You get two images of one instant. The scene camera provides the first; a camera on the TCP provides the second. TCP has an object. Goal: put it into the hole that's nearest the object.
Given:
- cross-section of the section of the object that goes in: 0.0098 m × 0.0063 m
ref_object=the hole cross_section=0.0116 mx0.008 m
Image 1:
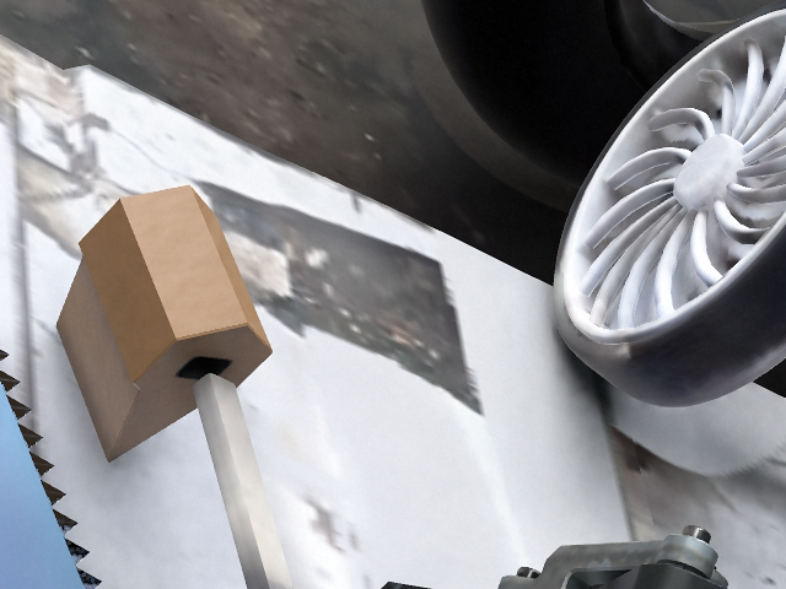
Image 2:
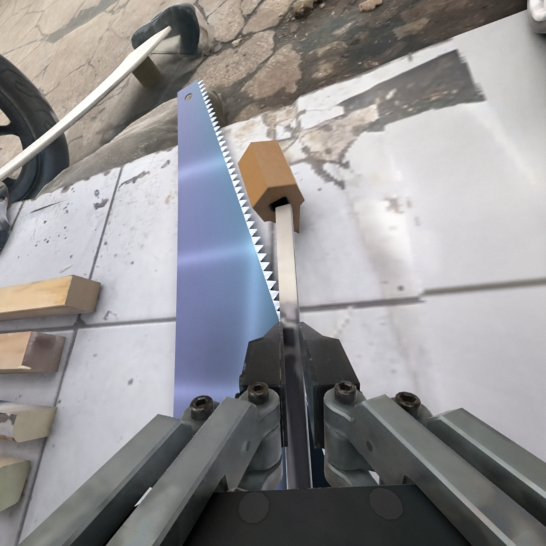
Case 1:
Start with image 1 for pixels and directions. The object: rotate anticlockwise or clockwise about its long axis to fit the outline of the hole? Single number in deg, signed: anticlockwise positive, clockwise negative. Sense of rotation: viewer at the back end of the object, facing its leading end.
11

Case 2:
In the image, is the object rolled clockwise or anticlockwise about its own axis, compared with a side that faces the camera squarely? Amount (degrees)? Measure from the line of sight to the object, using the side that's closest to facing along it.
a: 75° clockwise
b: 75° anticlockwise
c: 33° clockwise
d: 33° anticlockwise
d

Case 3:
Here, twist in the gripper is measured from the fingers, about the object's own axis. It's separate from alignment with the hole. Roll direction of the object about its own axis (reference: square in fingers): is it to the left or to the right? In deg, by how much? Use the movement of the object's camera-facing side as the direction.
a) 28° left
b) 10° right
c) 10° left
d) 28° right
c

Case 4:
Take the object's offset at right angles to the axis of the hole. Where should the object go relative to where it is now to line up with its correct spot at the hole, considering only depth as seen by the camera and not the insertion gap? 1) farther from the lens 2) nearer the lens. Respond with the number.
2

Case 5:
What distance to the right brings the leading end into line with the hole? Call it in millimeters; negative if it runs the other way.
-1

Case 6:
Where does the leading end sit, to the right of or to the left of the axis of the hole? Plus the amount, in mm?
1 mm right

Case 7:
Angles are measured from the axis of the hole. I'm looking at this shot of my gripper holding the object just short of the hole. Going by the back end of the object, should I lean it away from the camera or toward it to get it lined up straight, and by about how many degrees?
Away from the camera, 13°

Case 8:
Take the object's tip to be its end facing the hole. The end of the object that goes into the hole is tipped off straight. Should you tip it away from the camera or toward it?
toward

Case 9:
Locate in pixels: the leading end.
(213, 384)

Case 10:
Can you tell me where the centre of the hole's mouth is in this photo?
(204, 368)

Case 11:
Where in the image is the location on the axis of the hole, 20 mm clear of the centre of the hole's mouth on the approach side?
(233, 440)

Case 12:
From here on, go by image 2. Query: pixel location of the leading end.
(283, 208)

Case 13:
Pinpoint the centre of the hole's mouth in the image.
(279, 204)

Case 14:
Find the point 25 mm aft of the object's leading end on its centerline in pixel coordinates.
(285, 242)

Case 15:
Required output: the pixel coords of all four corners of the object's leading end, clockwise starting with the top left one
(274, 206), (290, 203), (292, 210), (277, 213)

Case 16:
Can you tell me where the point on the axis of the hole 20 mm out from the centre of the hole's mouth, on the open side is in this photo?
(288, 229)

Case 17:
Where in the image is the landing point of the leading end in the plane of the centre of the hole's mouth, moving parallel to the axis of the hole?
(281, 203)

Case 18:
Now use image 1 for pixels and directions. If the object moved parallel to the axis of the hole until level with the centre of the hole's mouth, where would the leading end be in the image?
(207, 370)

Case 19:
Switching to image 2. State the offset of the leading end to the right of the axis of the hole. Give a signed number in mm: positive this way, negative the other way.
2

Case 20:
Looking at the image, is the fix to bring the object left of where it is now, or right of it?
The fix is to bring it left.
